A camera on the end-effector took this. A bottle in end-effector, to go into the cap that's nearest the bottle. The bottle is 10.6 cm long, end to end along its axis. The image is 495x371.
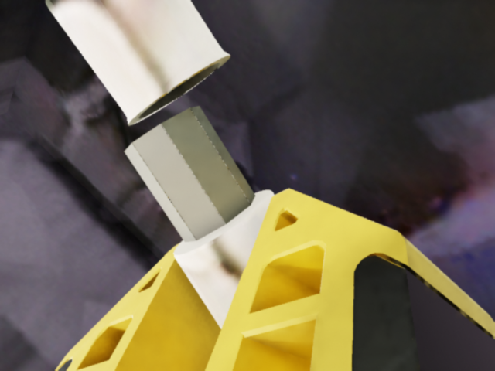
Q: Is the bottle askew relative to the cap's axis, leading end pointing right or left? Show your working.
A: Leading end at [161, 127]
30 mm back along its center line: [241, 250]
If it were straight, that would be at [245, 244]
The difference has a component of 5.7 px left
At about 4.73 px/mm, that's 5.7 / 4.73 = 1.2 mm
Its back end leans asin(1.2 / 30) = 2° that way, so its leading end points right
So: Right
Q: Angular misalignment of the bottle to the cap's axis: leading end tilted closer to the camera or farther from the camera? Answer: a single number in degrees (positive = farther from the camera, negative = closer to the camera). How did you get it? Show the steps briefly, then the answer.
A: Leading end at [161, 127]
30 mm back along its center line: [241, 250]
If it were straight, that would be at [245, 244]
The difference has a component of 3.7 px closer to the camera
At about 1.58 px/mm, that's 3.7 / 1.58 = 2.3 mm
Its back end leans asin(2.3 / 30) = 4° that way, so its leading end points farther from the camera
So: +4
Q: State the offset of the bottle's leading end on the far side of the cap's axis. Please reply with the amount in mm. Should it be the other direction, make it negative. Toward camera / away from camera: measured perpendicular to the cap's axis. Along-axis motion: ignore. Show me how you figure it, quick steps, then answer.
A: Leading end at [161, 127], cap at [180, 90]
Gap along the axis ≈ 3.7 mm
Pushed straight in, it lands at [150, 112]
Its miss has a component of 1.2 px farther from the camera
Scale that way ≈ 0.46 px/mm
Offset = 1.2 / 0.46 = 2.6 mm
So: +2.6
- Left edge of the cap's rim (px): [138, 118]
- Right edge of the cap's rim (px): [220, 63]
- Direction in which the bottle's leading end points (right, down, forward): [-0.53, -0.84, -0.13]
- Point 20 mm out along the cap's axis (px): [238, 175]
